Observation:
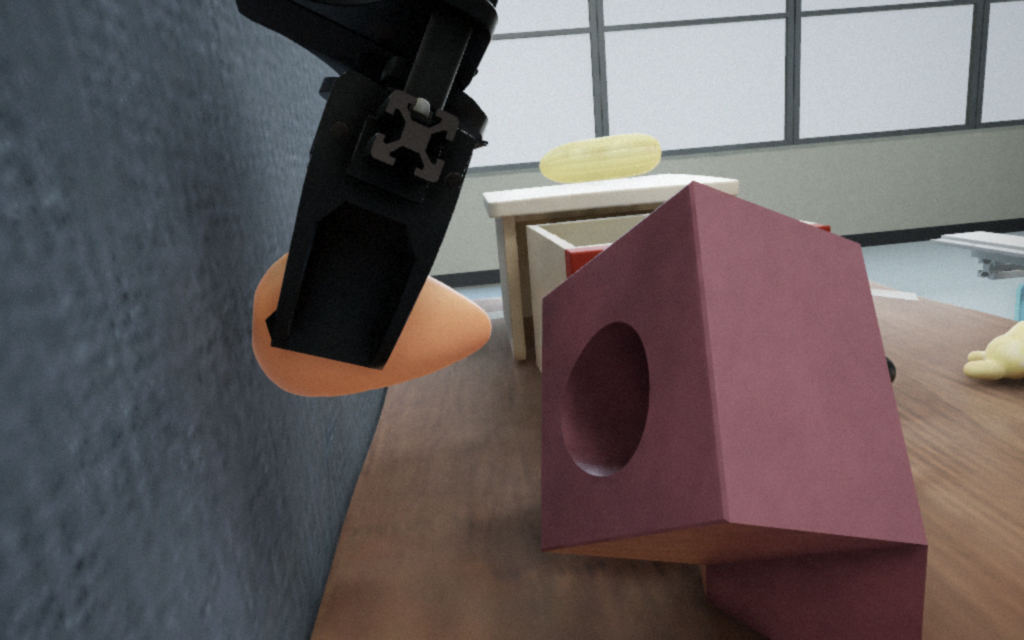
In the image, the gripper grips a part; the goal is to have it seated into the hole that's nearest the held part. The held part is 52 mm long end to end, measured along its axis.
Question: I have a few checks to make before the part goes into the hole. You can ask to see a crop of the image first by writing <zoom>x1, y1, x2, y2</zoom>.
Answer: <zoom>180, 80, 740, 640</zoom>
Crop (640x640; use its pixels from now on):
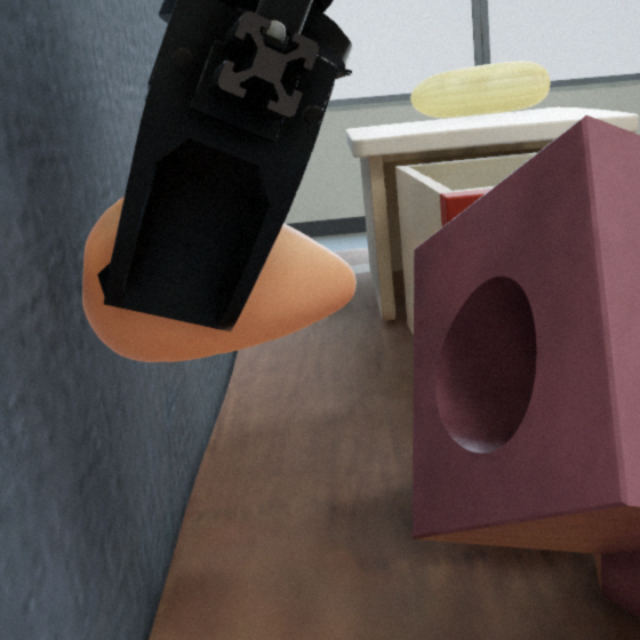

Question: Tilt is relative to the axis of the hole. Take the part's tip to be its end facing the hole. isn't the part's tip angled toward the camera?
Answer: yes

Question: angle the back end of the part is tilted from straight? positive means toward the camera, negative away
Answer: -5°

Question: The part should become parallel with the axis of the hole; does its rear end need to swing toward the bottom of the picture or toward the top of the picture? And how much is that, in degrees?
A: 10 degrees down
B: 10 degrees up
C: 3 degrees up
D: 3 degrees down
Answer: B

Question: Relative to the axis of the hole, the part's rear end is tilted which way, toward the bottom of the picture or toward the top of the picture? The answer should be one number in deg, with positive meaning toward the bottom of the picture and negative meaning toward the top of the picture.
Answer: 10

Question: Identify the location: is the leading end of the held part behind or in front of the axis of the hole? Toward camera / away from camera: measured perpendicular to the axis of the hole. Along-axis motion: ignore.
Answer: Behind

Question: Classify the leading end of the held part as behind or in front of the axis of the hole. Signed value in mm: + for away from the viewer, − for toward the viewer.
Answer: 16.2

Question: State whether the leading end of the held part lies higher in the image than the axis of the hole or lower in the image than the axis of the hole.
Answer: Higher
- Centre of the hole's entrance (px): [482, 364]
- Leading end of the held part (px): [354, 284]
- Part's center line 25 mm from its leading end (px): [233, 280]
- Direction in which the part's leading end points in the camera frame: [0.94, 0.04, 0.33]
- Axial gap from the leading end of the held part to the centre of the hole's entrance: 24.0 mm
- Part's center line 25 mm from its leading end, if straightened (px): [238, 257]
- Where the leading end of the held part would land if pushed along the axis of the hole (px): [453, 306]
